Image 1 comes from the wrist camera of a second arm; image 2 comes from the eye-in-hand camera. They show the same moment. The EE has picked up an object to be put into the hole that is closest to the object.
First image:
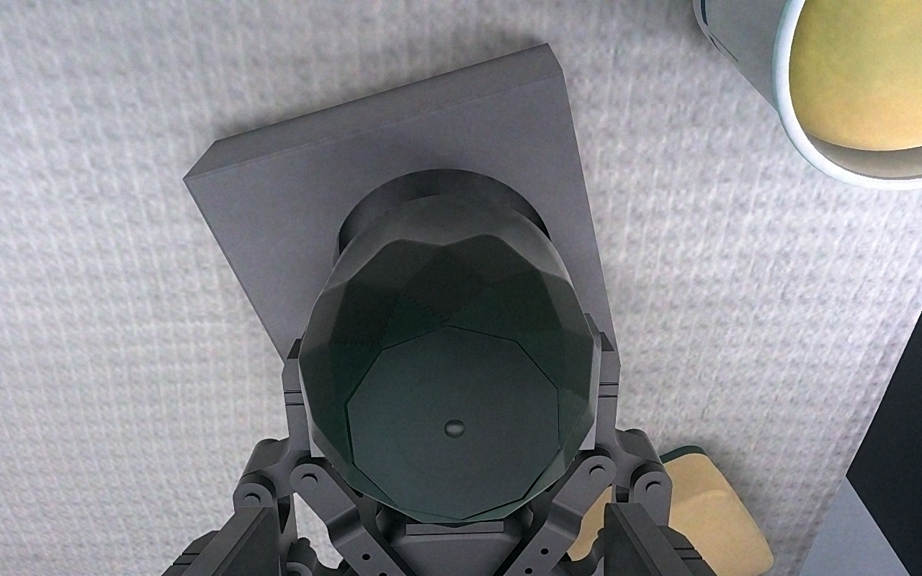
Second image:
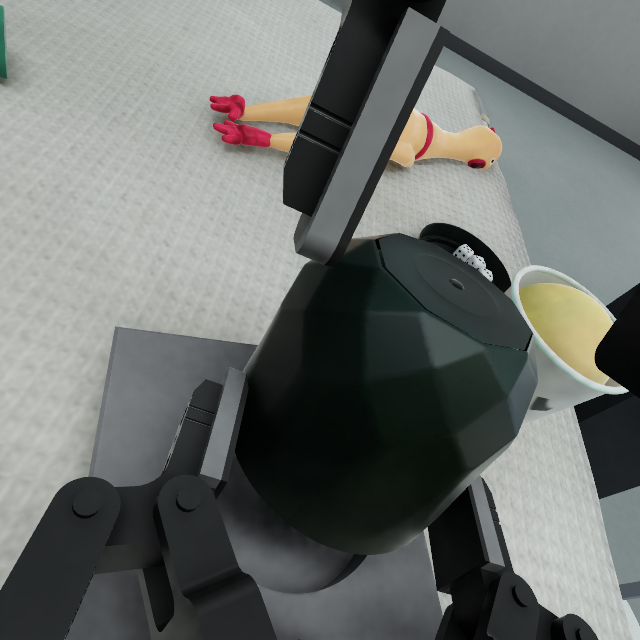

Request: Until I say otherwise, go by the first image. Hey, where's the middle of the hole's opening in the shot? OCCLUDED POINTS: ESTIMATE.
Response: [444, 272]

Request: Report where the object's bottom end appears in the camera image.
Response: [450, 317]

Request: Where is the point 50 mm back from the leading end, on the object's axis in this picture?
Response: [451, 392]

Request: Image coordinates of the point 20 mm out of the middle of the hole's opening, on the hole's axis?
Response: [443, 304]

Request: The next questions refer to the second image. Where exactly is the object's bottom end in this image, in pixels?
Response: [337, 437]

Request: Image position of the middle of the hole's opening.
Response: [295, 474]

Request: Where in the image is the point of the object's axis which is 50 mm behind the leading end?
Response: [419, 329]

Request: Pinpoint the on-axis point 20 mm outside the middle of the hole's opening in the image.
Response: [316, 456]

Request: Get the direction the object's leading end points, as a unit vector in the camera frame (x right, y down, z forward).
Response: [-0.43, 0.73, 0.53]

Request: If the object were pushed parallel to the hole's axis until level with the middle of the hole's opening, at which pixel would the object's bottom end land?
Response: [302, 468]

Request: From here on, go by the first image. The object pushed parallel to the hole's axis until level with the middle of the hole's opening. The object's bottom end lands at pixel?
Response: [450, 264]

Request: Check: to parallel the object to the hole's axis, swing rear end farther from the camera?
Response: yes

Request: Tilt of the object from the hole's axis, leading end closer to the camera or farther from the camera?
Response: farther

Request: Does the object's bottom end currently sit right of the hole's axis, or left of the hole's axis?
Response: right

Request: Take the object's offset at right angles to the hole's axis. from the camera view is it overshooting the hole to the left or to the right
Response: to the right

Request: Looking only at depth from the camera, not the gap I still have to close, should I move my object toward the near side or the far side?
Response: Toward the far side.

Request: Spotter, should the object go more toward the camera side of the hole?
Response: No

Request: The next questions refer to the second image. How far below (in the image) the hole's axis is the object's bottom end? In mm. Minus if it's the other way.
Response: -3

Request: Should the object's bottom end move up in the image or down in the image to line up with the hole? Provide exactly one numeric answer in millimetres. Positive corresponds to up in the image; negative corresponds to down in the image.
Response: -3

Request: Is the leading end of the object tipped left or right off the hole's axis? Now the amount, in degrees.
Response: left, 3°

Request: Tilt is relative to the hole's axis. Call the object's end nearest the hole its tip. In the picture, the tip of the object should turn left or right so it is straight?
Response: right

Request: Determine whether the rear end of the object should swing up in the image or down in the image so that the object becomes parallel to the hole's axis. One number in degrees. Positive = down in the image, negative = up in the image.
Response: +14

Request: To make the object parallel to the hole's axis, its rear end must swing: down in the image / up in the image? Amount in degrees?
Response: down, 14°

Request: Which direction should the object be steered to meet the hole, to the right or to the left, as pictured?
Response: It should be steered to the left.

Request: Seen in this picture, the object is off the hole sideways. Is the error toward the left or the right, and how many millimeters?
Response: Toward the right, 3 mm
